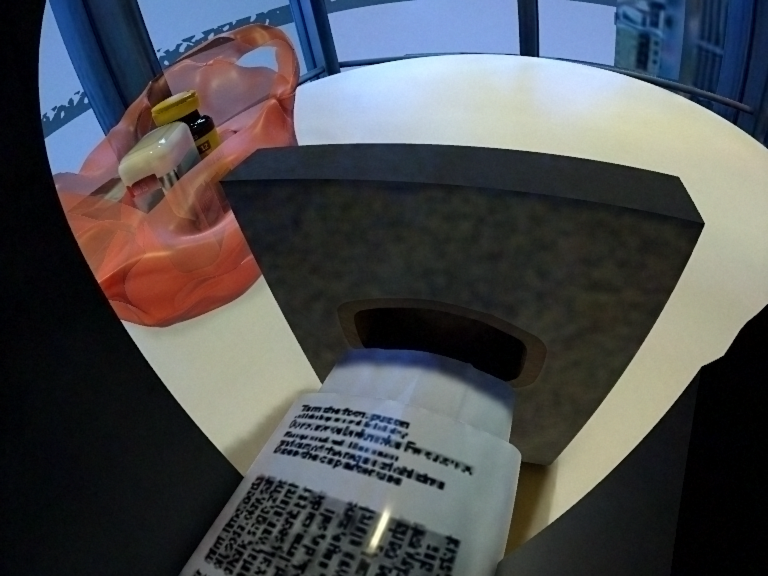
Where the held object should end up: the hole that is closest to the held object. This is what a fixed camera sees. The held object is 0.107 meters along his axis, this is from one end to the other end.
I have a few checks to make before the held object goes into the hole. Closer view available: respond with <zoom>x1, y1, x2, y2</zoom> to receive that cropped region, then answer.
<zoom>220, 176, 620, 576</zoom>
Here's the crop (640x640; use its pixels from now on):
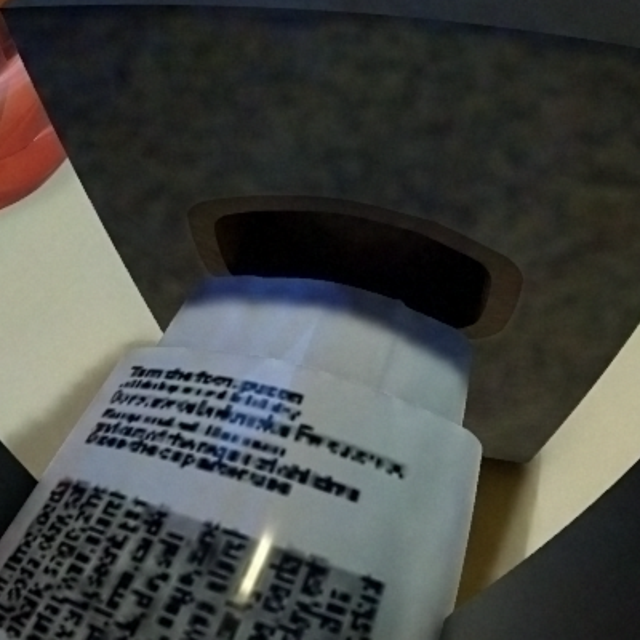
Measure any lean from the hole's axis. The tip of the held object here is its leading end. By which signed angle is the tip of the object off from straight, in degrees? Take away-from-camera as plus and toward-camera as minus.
+13°
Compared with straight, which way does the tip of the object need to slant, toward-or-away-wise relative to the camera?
Toward the camera
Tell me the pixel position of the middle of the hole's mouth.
[348, 275]
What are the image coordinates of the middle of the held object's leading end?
[326, 346]
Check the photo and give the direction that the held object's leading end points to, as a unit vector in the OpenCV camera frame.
[0.34, -0.54, 0.77]
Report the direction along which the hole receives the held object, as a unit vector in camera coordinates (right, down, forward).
[0.33, -0.71, 0.62]
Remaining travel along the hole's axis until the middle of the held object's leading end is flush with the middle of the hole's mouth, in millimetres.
12 mm
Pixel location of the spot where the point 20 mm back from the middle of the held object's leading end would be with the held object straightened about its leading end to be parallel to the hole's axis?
[279, 480]
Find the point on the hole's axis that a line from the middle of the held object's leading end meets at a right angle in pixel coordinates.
[325, 347]
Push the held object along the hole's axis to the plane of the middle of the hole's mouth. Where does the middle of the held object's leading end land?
[348, 274]
